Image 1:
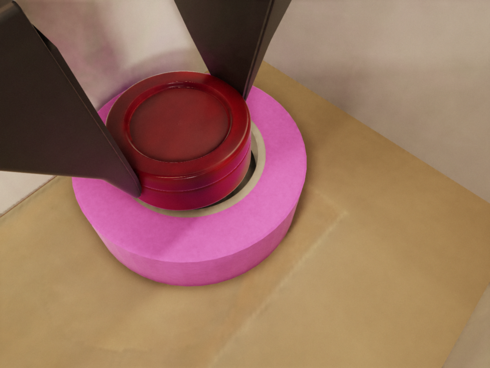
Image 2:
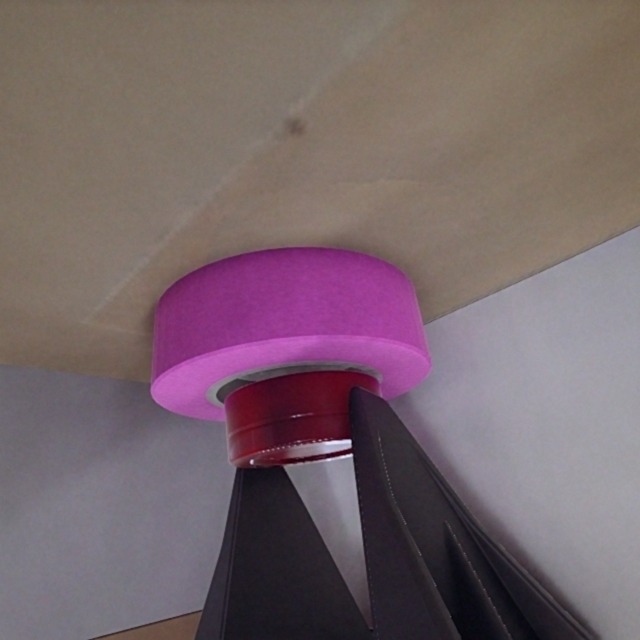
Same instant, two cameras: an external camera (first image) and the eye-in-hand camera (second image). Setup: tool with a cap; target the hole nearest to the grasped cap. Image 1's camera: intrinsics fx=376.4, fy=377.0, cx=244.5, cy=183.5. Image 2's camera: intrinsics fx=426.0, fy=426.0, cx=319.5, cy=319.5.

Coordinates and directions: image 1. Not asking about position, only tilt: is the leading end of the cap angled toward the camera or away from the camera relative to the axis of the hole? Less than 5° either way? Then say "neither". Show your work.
If it were straight, the cap would be seen about 37° from end-on
It's seen about 38° from end-on
Its rear end leans 38 - 37 = 1° away from the camera, so its leading end points toward the camera
=> neither

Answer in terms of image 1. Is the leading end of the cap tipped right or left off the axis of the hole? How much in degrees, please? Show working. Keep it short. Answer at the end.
Leading end at [185, 153]
10 mm back along its center line: [181, 133]
If it were straight, that would be at [182, 133]
The difference has a component of 0.6 px left
At about 3.2 px/mm, that's 0.6 / 3.2 = 0.2 mm
Its rear end leans asin(0.2 / 10) = 1° that way, so its leading end points right
=> Right, 1°

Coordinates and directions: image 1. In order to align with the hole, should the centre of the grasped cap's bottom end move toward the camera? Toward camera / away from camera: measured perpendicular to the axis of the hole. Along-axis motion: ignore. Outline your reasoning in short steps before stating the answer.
Image 1: leading end at [185, 153], hole at [191, 151]
Image 2: leading end at [303, 395], hole at [296, 391]
Let g be the gap along the axis, d the offset away from image 1's camera, and s the offset to the right in image 1
s ≈ -2.3 mm
In image 1 it looks -0.4 mm out along the axis: 0.61 g + 0.79 d + 0.01 s = -0.4
In image 2 it looks 1.3 mm out along the axis: 0.96 g + 0.26 d + 0.05 s = 1.3
Solving: g = 2.0 mm, d = -2.0 mm
=> No

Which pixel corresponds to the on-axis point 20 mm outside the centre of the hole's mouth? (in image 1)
[186, 110]

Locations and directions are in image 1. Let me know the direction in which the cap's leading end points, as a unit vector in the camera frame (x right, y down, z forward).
[-0.02, 0.54, 0.84]

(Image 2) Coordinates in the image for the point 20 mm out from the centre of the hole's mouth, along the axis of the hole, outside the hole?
[302, 461]

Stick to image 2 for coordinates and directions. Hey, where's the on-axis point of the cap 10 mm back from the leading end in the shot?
[307, 429]

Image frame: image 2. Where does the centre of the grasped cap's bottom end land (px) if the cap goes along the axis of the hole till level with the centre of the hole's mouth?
[302, 388]

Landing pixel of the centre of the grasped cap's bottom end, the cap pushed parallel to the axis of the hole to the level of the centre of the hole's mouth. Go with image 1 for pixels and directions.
[185, 156]
